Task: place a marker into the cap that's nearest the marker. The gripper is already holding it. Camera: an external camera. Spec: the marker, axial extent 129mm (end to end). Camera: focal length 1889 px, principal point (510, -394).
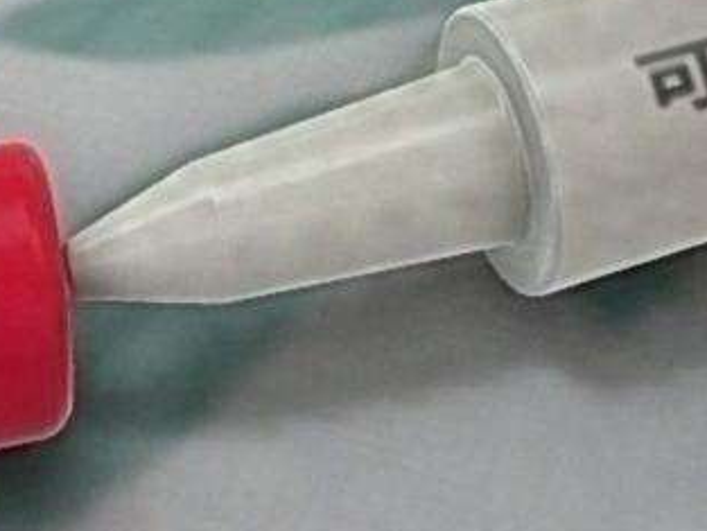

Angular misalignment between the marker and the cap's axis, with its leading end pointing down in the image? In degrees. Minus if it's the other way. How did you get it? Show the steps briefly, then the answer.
Leading end at (66, 271)
30 mm back along its center line: (550, 134)
If it were straight, that would be at (566, 168)
The difference has a component of 37.1 px up in the image
At about 16.94 px/mm, that's 37.1 / 16.94 = 2.2 mm
Its tail end leans asin(2.2 / 30) = 4° that way, so its leading end points down in the image
Answer: 4
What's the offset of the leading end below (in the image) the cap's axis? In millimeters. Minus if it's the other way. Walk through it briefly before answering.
Leading end at (66, 271), cap at (53, 280)
Gap along the axis ≈ 0.7 mm
Pushed straight in, it lands at (52, 274)
Its miss has a component of 6.6 px up in the image
Scale that way ≈ 18.95 px/mm
Offset = 6.6 / 18.95 = 0.3 mm
Answer: -0.3
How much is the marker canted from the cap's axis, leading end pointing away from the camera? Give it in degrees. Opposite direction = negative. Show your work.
Leading end at (66, 271)
30 mm back along its center line: (550, 134)
If it were straight, that would be at (566, 168)
The difference has a component of 7.0 px farther from the camera
At about 5.36 px/mm, that's 7.0 / 5.36 = 1.3 mm
Its tail end leans asin(1.3 / 30) = 2° that way, so its leading end points closer to the camera
Answer: -2
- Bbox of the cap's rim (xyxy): [37, 158, 72, 406]
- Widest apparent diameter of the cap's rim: 250 px
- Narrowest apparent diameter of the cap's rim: 20 px
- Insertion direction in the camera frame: [-0.93, 0.09, -0.34]
